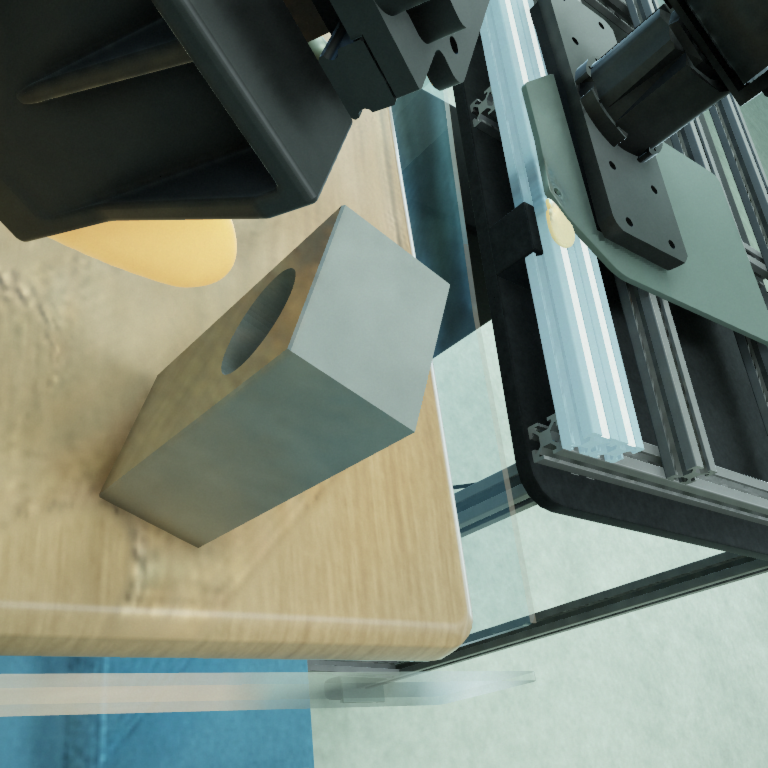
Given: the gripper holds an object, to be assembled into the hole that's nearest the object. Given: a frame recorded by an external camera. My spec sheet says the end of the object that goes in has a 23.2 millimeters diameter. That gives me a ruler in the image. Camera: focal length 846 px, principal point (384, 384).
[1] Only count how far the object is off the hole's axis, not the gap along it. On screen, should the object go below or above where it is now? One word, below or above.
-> below
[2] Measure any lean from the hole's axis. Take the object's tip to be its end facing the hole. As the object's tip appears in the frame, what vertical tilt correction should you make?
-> Tip tilted up
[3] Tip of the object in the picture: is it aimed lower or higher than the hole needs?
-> lower
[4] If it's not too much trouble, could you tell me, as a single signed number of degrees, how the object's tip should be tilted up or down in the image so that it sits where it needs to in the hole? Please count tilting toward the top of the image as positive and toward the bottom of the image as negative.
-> +3°
